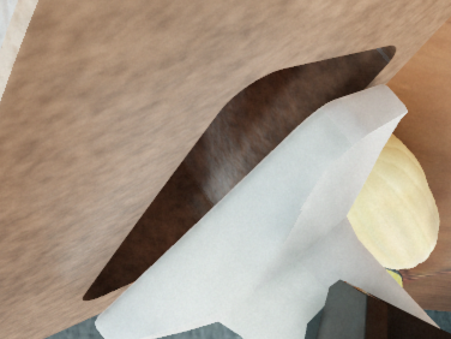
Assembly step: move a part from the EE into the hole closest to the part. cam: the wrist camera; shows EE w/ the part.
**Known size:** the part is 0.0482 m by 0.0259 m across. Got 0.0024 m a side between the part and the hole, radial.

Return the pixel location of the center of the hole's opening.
x=226, y=188

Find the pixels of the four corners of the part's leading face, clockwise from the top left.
x=81, y=330, x=323, y=99, x=390, y=78, x=182, y=269

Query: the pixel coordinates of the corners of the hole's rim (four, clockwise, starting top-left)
x=246, y=76, x=409, y=41, x=217, y=243, x=74, y=308

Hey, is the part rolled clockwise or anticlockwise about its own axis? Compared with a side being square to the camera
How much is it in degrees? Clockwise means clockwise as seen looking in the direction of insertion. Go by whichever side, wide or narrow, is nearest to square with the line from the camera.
33 deg anticlockwise

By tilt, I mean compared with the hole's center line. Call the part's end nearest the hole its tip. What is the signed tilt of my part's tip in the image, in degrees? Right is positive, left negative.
-4°

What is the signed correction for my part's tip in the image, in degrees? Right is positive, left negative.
4°

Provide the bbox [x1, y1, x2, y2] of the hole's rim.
[74, 41, 409, 308]

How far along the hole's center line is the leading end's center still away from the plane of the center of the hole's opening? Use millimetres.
3 mm

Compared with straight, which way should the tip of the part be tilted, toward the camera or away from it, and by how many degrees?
Away from the camera, 5°

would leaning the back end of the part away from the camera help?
no

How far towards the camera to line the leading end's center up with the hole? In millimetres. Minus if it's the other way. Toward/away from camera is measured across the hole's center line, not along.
0

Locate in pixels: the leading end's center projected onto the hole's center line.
x=238, y=204

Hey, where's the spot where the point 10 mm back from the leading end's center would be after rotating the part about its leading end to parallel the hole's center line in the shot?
x=277, y=270

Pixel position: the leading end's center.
x=233, y=208

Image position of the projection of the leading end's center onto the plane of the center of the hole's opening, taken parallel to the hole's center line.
x=222, y=192

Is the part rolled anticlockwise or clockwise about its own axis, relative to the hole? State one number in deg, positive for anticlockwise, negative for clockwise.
-14
